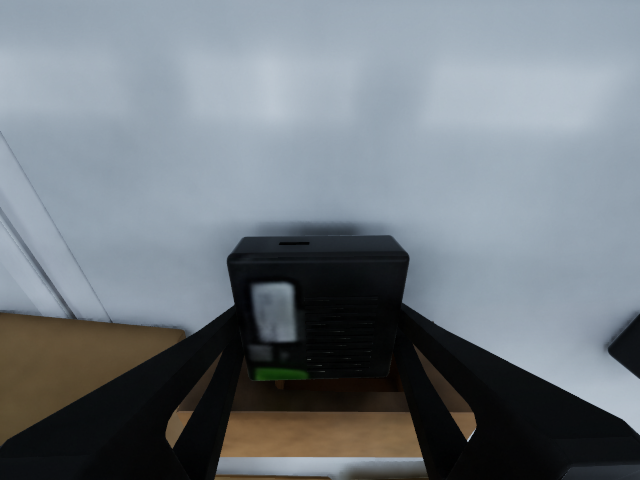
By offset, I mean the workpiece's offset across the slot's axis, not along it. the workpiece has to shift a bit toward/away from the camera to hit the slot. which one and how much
away, 3.6 mm

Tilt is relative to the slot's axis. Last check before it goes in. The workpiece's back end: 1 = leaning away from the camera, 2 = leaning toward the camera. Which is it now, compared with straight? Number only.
1

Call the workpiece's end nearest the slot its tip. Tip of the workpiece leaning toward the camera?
Yes

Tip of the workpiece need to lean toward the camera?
No

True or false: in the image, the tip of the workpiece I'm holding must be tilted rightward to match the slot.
False

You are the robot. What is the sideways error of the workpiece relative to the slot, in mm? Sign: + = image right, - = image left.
-15.2 mm

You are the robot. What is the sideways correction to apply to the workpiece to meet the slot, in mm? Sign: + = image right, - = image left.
+15.2 mm

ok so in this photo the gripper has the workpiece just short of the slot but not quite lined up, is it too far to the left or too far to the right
too far to the left
